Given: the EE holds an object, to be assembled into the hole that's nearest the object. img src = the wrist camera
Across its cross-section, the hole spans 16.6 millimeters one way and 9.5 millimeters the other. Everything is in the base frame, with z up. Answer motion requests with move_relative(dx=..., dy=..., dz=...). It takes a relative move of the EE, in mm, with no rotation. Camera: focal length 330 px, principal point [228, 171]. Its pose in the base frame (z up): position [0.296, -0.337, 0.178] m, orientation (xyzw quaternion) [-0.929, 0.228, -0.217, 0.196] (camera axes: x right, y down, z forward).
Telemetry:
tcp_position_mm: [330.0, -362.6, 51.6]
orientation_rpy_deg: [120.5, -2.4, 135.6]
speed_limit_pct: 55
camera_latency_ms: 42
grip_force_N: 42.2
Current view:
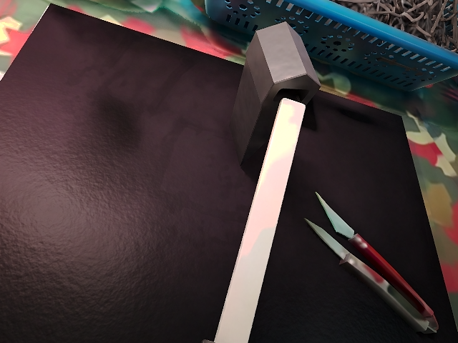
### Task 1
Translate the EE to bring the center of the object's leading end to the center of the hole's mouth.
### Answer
move_relative(dx=1.8, dy=3.9, dz=-0.2)
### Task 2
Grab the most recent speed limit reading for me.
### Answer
55%
